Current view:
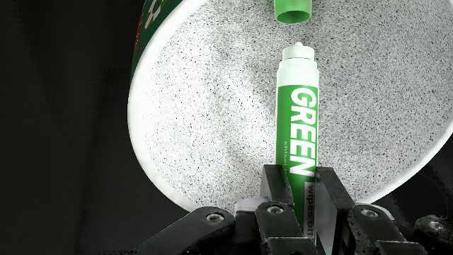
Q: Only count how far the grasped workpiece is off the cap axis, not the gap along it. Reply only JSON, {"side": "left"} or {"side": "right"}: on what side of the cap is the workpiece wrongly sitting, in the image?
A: {"side": "right"}
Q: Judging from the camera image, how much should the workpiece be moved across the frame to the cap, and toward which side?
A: 2 mm toward the left
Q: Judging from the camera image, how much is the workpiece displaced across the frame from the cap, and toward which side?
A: 2 mm toward the right
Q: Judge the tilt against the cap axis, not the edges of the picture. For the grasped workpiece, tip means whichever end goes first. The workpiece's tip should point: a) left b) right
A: a
